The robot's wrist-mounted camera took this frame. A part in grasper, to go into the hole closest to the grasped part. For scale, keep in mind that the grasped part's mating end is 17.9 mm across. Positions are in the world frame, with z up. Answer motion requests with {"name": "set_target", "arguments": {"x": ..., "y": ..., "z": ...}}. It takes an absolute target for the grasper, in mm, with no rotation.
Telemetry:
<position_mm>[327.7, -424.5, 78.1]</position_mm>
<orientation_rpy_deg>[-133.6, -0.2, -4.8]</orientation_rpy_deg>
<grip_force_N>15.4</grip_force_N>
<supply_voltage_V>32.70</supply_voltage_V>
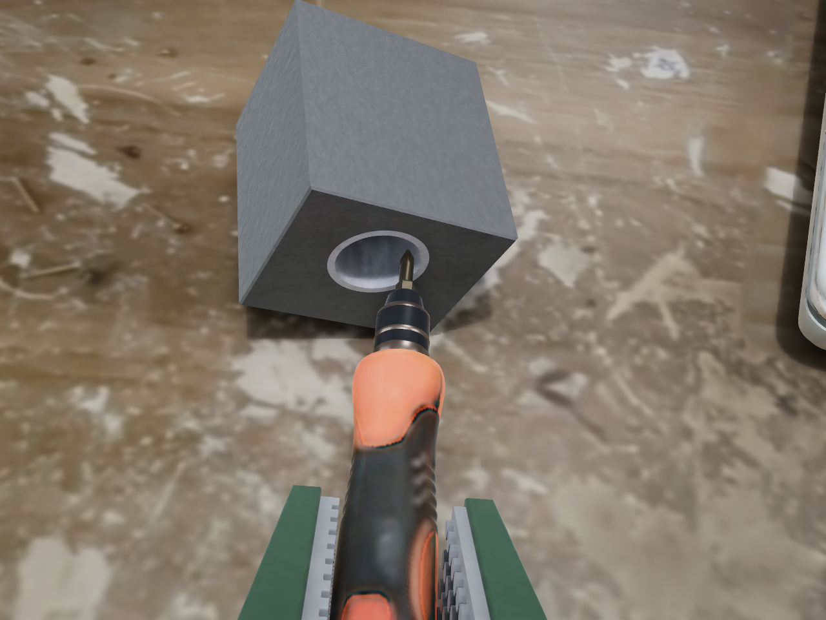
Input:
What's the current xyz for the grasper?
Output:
[327.7, -424.5, 78.1]
